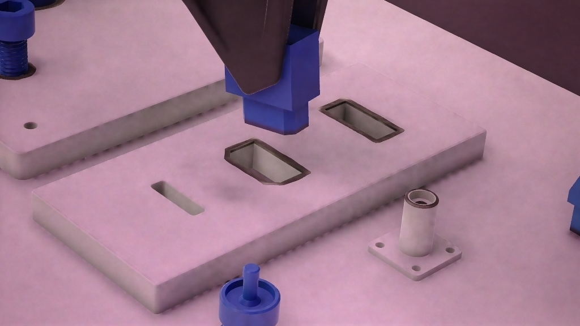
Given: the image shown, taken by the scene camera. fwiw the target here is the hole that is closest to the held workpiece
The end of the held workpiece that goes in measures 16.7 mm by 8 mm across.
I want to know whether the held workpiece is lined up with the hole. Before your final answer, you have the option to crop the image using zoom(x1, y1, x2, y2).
zoom(170, 50, 330, 210)
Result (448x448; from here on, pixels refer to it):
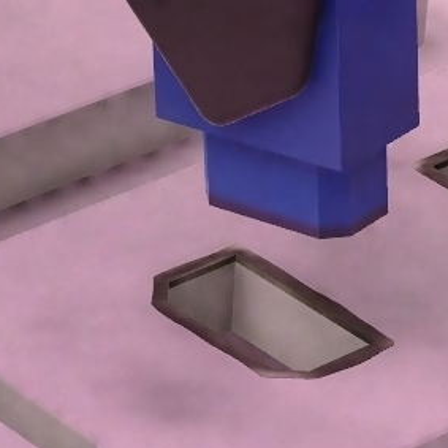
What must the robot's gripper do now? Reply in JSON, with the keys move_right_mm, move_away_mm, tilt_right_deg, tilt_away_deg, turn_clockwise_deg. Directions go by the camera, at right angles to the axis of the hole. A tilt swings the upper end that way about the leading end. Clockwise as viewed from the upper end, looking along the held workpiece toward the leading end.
{"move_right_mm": -1.9, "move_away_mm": -0.2, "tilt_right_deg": 5, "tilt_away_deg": -4, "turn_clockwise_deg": 11}
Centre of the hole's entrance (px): (261, 315)
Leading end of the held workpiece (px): (289, 206)
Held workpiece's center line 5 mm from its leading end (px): (288, 157)
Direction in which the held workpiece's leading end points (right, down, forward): [0.02, 0.89, 0.46]
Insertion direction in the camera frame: [-0.06, 0.85, 0.52]
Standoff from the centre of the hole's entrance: 12 mm
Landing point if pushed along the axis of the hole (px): (282, 315)
